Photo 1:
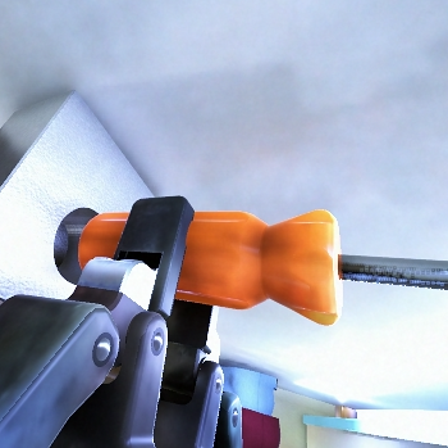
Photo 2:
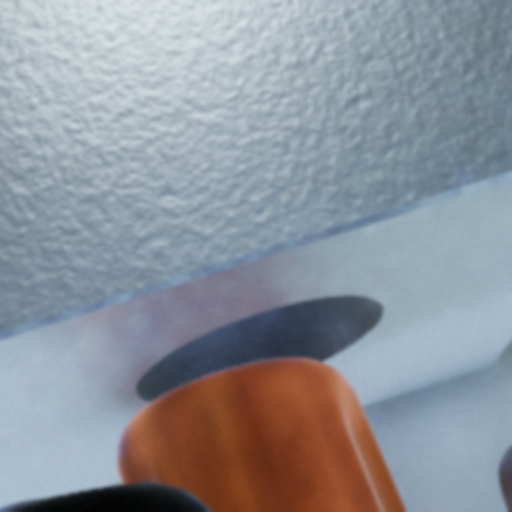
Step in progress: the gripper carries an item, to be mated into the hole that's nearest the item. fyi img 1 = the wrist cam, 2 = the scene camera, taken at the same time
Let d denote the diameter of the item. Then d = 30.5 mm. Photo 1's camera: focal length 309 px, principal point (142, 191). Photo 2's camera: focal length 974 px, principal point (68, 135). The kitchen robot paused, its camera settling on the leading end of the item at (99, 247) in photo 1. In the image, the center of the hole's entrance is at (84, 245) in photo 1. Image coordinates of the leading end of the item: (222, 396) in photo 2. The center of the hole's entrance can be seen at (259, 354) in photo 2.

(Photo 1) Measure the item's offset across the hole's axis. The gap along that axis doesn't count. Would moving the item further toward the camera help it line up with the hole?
Yes
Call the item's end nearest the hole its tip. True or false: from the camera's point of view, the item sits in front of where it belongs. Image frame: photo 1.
False
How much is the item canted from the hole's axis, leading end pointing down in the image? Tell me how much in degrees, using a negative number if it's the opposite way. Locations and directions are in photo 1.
-1
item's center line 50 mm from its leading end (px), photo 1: (208, 256)
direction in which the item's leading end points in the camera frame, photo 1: [-0.81, 0.05, 0.58]
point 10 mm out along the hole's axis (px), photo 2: (289, 432)
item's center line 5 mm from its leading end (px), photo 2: (236, 435)
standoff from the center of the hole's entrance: 2.9 mm
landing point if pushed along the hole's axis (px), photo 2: (215, 373)
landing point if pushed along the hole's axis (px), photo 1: (94, 247)
